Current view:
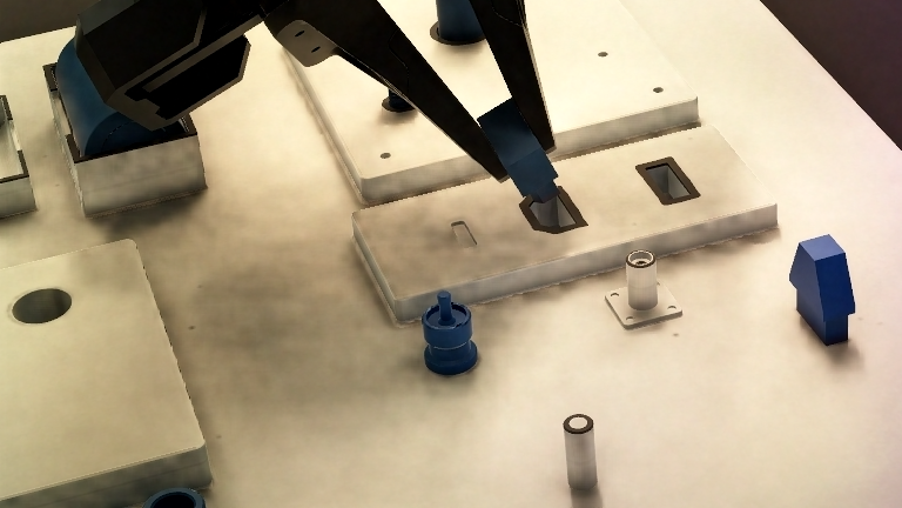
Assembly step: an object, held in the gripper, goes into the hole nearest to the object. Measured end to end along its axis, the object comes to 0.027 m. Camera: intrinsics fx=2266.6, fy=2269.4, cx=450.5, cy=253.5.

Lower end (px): (537, 180)
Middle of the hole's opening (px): (550, 211)
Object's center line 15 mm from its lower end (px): (521, 154)
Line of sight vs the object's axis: 37°
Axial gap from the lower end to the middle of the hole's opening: 0.96 cm
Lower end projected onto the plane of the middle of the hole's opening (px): (540, 208)

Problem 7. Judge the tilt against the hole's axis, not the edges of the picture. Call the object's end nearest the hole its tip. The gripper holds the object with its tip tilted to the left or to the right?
The tip is tilted to the right.

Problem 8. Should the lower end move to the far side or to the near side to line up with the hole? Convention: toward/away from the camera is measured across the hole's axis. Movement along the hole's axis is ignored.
Near side

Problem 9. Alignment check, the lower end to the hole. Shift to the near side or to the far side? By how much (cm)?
0.22 cm to the near side

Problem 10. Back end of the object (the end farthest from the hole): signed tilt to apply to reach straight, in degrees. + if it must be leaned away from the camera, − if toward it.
24°

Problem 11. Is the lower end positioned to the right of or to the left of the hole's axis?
Left
